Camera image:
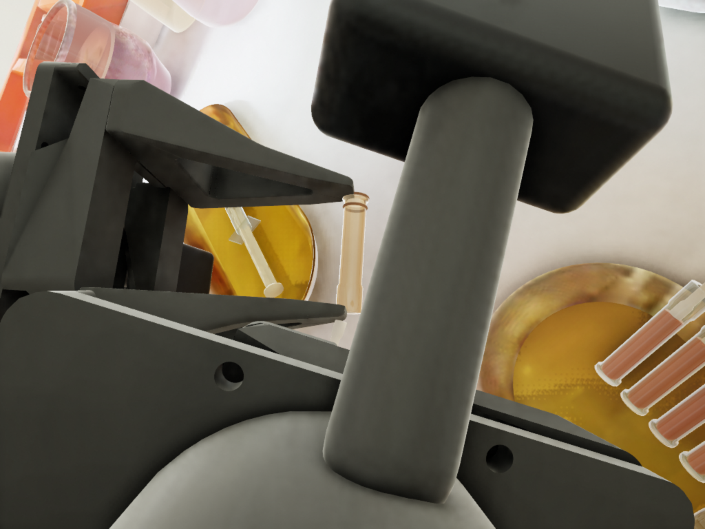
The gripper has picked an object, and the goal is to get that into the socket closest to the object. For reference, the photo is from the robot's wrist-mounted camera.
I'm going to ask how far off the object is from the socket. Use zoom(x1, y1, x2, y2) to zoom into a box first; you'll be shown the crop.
zoom(290, 270, 390, 370)
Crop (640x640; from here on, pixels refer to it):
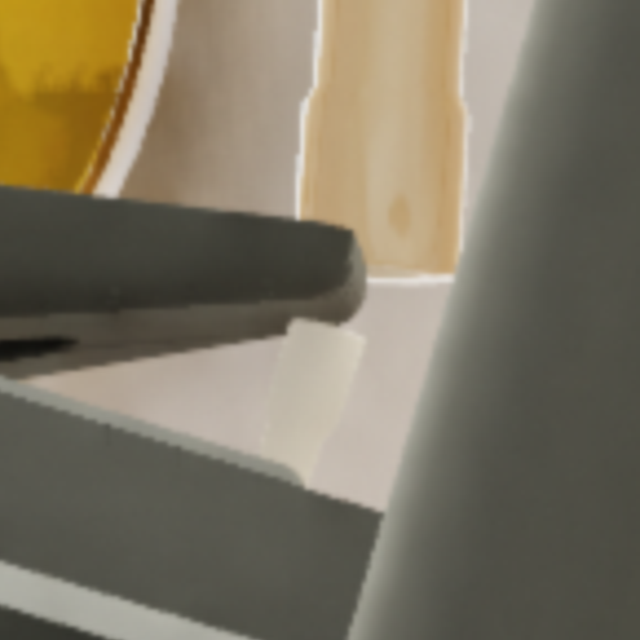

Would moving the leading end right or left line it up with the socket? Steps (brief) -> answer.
Leading end at [330, 324], socket at [375, 269]
Gap along the axis ≈ 3.3 mm
Pushed straight in, it lands at [332, 262]
Its miss has a component of 43.9 px left
Scale that way ≈ 18.51 px/mm
Offset = 43.9 / 18.51 = 2.4 mm
Answer: right

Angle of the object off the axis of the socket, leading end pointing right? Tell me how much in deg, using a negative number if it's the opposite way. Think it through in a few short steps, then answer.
Leading end at [330, 324]
10 mm back along its center line: [271, 504]
If it were straight, that would be at [325, 515]
The difference has a component of 54.4 px left
At about 18.88 px/mm, that's 54.4 / 18.88 = 2.9 mm
Its back end leans asin(2.9 / 10) = 17° that way, so its leading end points right
Answer: +17
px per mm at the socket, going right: 18.3
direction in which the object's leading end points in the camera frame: [0.31, -0.95, 0.03]
